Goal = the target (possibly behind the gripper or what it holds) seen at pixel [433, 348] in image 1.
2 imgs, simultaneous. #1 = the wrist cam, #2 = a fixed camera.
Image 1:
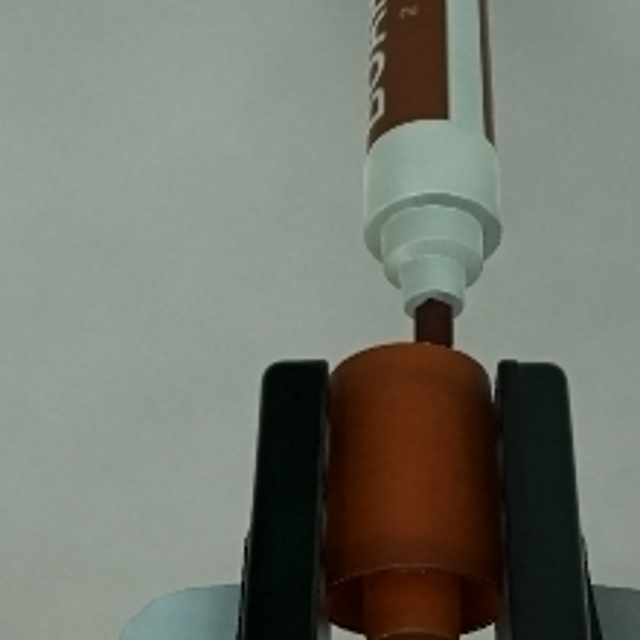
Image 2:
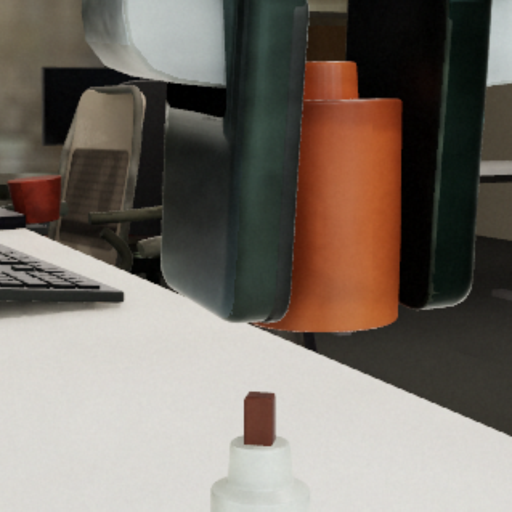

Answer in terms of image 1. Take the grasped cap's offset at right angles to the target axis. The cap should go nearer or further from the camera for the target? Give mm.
Further, 9.9 mm.

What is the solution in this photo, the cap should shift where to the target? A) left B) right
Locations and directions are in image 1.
B

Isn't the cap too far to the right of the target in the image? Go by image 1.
No
